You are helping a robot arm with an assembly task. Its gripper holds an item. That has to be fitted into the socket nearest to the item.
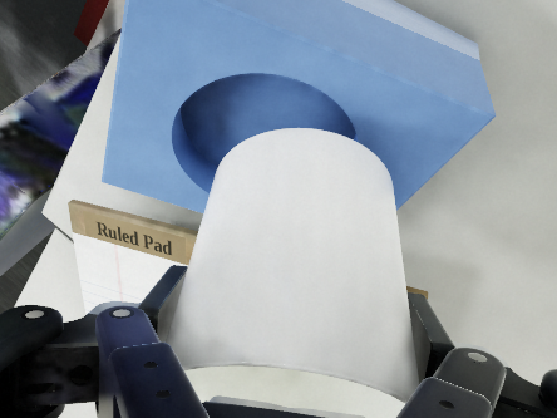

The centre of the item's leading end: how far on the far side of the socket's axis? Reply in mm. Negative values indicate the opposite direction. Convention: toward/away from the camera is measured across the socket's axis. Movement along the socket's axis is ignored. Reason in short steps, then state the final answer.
Leading end at (301, 194), socket at (263, 153)
Gap along the axis ≈ 10.5 mm
Pushed straight in, it lands at (302, 173)
Its miss has a component of 16.3 px away from the camera
Scale that way ≈ 1.86 px/mm
Offset = 16.3 / 1.86 = 8.8 mm
Answer: 8.8

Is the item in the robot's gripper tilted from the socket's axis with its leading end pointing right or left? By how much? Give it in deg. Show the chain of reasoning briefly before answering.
Leading end at (301, 194)
50 mm back along its center line: (290, 315)
If it were straight, that would be at (292, 315)
The difference has a component of 1.7 px left
At about 3.24 px/mm, that's 1.7 / 3.24 = 0.5 mm
Its back end leans asin(0.5 / 50) = 1° that way, so its leading end points right
Answer: Right, 1°

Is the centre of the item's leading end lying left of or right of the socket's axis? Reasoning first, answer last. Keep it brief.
Leading end at (301, 194), socket at (263, 153)
Gap along the axis ≈ 10.5 mm
Pushed straight in, it lands at (302, 173)
Its miss has a component of 41.6 px right
Scale that way ≈ 2.63 px/mm
Offset = 41.6 / 2.63 = 15.8 mm
Answer: Right

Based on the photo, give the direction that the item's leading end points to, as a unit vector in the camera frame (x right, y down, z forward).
[0.13, -0.80, 0.59]

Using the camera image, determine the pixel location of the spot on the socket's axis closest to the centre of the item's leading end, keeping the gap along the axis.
(260, 173)

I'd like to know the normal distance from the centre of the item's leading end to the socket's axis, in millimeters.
18.0 mm
